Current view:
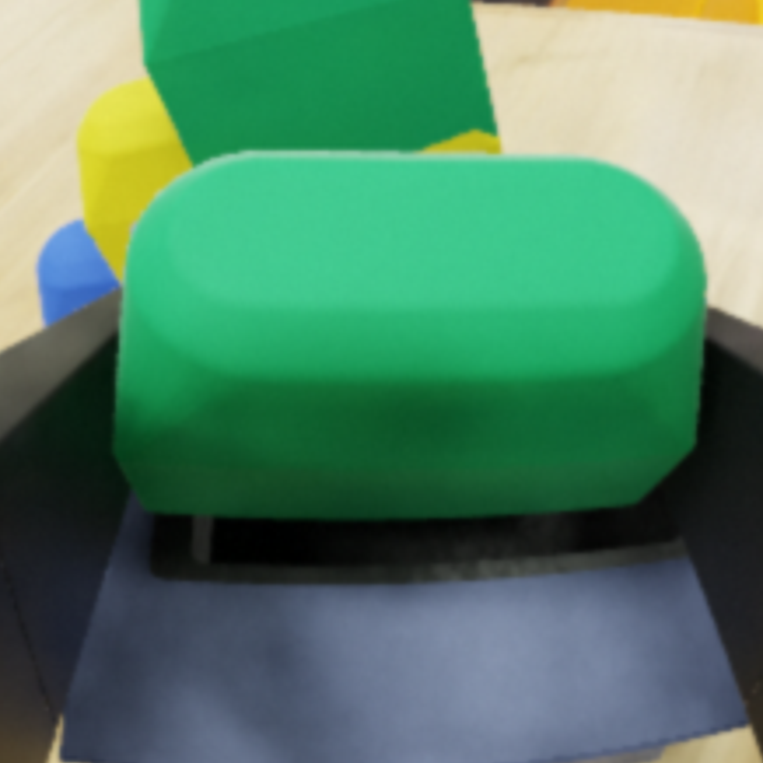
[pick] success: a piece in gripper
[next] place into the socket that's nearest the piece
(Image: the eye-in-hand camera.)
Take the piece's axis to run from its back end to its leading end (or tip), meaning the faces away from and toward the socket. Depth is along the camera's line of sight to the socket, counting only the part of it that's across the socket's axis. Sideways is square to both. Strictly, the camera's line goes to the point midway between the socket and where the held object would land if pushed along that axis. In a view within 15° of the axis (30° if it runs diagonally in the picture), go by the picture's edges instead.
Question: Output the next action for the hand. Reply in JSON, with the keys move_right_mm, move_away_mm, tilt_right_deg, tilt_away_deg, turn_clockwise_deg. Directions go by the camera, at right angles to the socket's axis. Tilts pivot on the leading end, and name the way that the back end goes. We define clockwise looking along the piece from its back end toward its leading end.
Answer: {"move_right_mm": 7.9, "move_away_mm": -2.2, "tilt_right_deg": 0, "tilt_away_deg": 1, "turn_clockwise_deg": -1}
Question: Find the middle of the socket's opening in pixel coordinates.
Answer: [442, 448]
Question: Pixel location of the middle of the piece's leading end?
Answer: [394, 406]
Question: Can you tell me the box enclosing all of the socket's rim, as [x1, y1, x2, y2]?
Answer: [190, 337, 685, 562]
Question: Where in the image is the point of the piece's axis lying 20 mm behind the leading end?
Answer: [411, 333]
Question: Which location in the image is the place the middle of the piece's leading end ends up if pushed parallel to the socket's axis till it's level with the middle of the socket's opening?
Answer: [391, 417]
